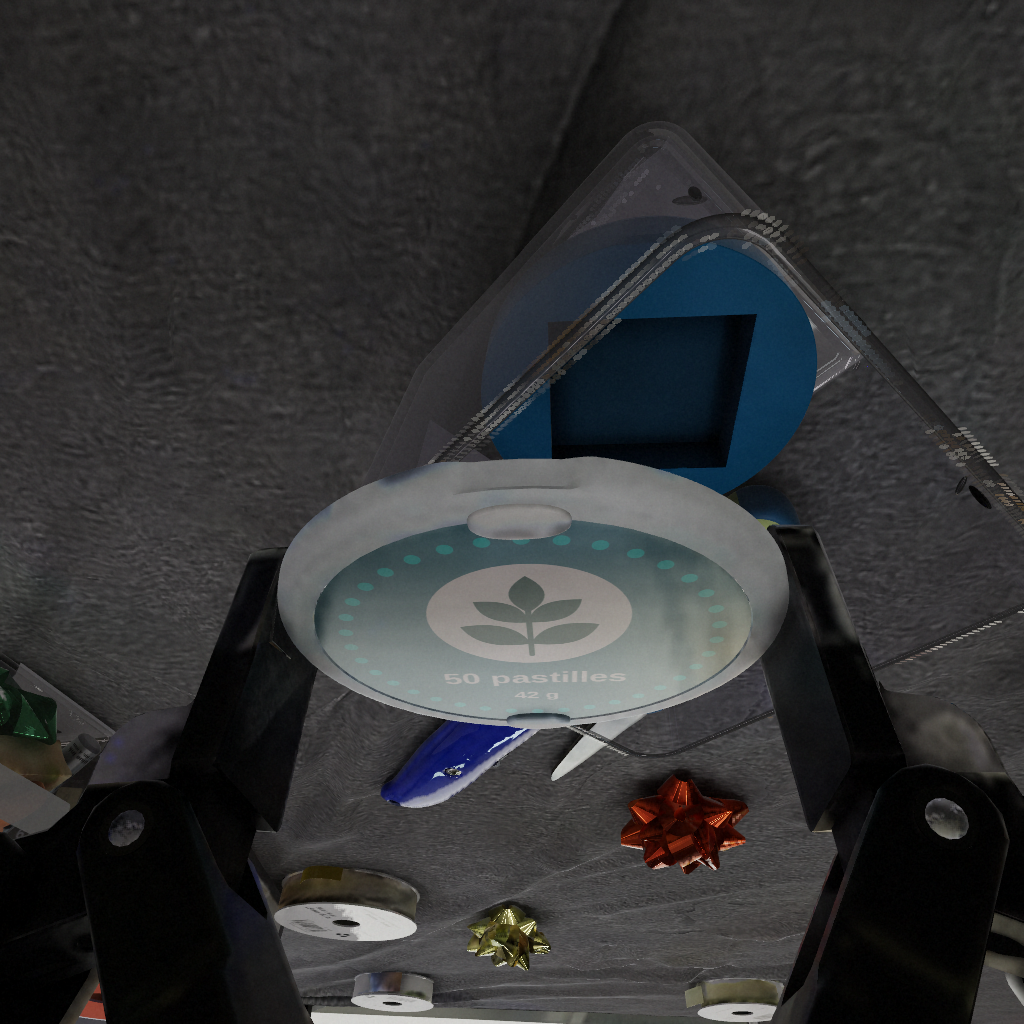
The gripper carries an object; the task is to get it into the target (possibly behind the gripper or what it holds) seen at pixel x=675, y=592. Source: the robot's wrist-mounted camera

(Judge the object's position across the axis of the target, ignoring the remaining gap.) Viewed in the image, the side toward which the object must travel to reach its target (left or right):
Right
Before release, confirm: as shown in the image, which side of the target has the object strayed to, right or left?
Left
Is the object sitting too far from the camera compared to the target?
No
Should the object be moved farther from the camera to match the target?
Yes
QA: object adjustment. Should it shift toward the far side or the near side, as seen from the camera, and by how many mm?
Far side, 11.9 mm
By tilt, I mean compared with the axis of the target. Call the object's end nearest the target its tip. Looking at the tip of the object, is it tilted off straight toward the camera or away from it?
Toward
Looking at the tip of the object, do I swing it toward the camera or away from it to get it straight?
Away
